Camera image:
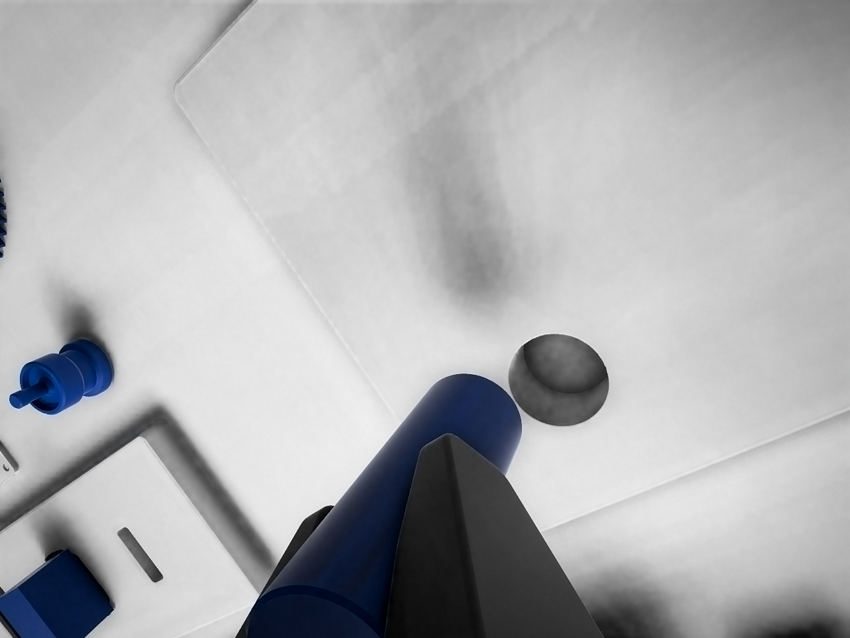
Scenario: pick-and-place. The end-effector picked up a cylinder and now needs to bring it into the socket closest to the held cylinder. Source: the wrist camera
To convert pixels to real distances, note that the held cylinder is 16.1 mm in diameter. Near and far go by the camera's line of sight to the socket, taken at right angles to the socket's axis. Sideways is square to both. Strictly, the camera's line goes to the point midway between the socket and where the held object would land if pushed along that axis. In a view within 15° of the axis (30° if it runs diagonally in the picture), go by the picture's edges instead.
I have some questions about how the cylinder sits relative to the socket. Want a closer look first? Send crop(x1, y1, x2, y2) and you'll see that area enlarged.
crop(250, 158, 730, 638)
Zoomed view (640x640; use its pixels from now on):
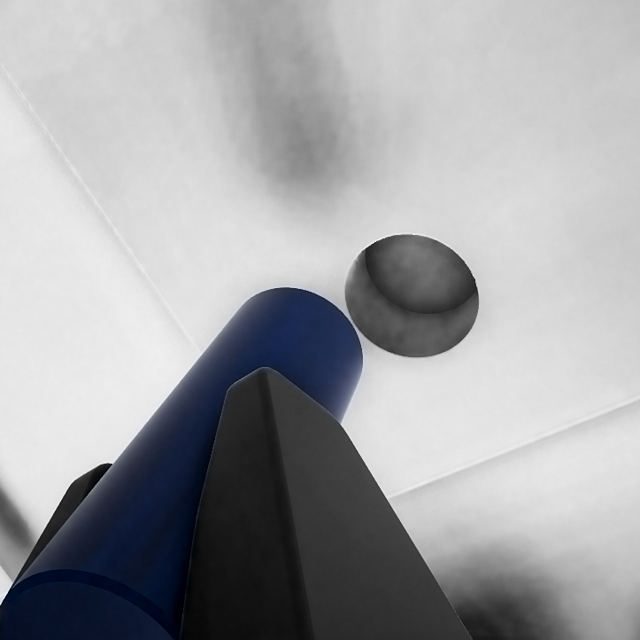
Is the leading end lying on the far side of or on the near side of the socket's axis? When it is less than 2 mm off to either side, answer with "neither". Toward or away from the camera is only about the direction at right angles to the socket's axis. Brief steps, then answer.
Leading end at [294, 350], socket at [410, 297]
Gap along the axis ≈ 15.9 mm
Pushed straight in, it lands at [326, 297]
Its miss has a component of 36.4 px to the far side
Scale that way ≈ 6.95 px/mm
Offset = 36.4 / 6.95 = 5.2 mm
=> far side
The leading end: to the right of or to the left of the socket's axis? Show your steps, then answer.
Leading end at [294, 350], socket at [410, 297]
Gap along the axis ≈ 15.9 mm
Pushed straight in, it lands at [326, 297]
Its miss has a component of 75.8 px left
Scale that way ≈ 7.82 px/mm
Offset = 75.8 / 7.82 = 9.7 mm
=> left
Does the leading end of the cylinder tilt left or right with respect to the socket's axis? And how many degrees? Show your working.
Leading end at [294, 350]
30 mm back along its center line: [202, 503]
If it were straight, that would be at [203, 506]
The difference has a component of 2.5 px left
At about 11.75 px/mm, that's 2.5 / 11.75 = 0.2 mm
Its rear end leans asin(0.2 / 30) = 0° that way
=> 0°
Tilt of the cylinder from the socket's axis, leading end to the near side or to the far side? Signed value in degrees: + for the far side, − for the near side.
0
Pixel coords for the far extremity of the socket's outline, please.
[383, 349]
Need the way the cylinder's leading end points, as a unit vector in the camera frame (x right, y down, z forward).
[0.33, -0.30, 0.90]
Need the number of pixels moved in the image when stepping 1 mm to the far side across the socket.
7.1
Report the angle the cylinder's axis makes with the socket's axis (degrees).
1°
